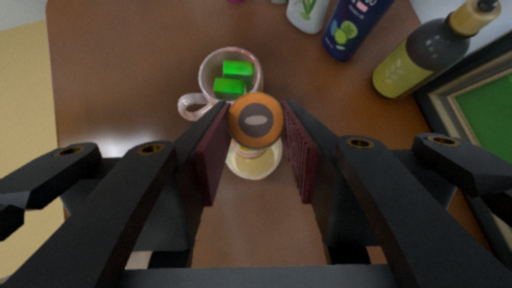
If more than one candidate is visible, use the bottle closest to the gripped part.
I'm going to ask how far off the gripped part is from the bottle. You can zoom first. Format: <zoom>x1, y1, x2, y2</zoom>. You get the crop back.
<zoom>200, 80, 320, 200</zoom>
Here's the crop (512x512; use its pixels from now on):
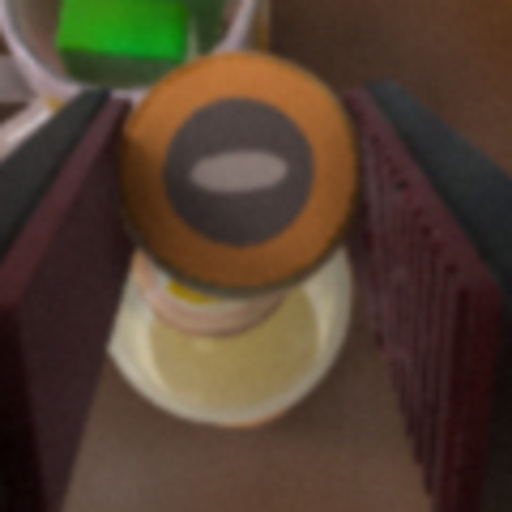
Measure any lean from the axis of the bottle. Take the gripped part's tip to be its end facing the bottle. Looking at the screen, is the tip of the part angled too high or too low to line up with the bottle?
Too high
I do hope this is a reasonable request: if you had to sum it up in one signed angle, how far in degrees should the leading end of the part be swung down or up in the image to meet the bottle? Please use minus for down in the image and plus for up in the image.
-7.5°
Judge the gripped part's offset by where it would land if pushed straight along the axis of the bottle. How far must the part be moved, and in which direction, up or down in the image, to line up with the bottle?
3 mm up
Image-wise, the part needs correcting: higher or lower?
Higher
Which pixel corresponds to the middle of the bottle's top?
(212, 250)
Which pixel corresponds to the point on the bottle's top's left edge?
(131, 250)
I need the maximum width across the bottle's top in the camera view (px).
163 px
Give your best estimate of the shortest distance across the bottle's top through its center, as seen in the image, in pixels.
156 px
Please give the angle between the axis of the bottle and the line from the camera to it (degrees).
13.1°
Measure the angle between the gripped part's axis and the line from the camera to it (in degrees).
9.4°
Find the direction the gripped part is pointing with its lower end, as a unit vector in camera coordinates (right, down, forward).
[0.01, 0.06, 1.00]
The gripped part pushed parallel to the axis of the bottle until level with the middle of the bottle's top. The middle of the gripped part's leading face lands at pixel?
(246, 263)
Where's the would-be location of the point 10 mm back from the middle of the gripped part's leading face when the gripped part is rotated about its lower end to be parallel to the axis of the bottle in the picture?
(238, 167)
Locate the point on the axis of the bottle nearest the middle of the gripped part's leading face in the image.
(193, 171)
